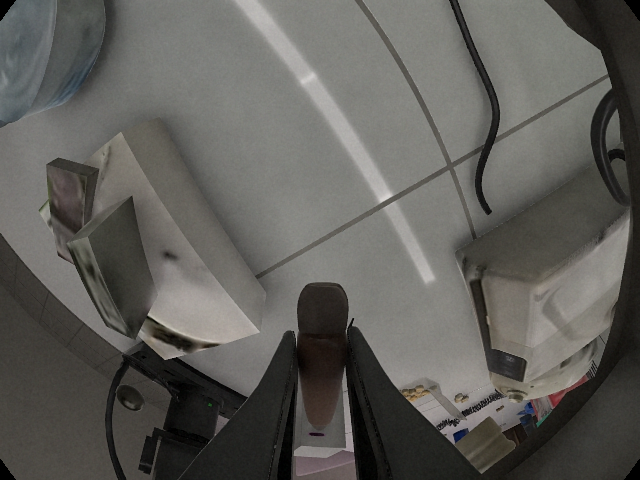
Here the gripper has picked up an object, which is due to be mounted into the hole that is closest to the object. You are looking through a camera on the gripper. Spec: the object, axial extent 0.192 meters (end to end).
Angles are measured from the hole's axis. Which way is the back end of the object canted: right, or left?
It's canted left.

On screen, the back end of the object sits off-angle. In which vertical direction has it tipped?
Down

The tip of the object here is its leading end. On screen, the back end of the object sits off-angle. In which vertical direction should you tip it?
Up

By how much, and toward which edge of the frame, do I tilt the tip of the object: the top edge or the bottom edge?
5° toward the bottom edge

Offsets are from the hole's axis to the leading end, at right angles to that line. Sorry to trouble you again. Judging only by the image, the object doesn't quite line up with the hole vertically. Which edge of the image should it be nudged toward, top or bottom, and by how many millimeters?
Bottom, 3 mm

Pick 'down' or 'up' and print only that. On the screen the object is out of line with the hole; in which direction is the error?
up
